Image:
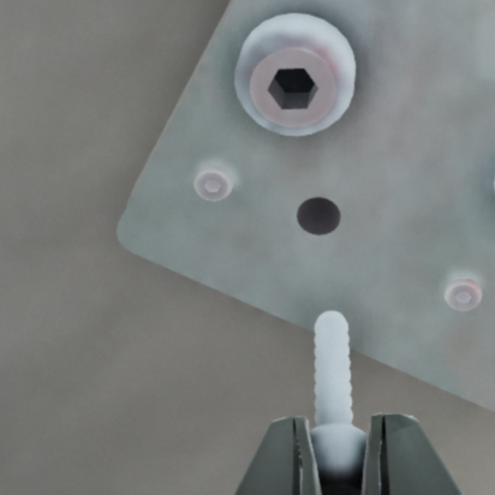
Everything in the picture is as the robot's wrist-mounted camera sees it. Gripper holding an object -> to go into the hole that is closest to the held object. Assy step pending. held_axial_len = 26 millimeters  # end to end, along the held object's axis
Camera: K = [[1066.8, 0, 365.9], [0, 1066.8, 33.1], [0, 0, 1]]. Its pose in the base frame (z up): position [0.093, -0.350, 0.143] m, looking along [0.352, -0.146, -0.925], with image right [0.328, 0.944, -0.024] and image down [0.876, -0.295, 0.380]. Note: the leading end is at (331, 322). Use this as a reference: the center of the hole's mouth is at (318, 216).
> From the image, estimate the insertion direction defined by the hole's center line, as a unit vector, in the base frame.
[0.00, 0.00, -1.00]
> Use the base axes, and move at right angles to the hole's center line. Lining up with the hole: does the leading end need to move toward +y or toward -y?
+y
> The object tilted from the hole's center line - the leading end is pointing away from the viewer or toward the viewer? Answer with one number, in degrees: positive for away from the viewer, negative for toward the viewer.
1
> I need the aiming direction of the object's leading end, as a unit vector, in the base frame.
[-0.02, -0.07, -1.00]
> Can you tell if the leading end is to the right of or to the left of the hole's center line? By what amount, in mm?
3 mm right
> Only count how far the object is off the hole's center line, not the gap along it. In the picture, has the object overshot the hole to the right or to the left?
It has overshot to the right.
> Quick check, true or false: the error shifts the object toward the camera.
False
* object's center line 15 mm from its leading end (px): (333, 422)
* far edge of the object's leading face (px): (329, 336)
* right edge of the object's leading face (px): (348, 323)
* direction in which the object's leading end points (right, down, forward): [-0.05, -0.38, 0.92]
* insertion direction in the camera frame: [0.02, -0.38, 0.92]
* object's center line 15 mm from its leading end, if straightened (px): (322, 422)
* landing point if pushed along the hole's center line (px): (335, 271)
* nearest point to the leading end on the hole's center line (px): (312, 264)
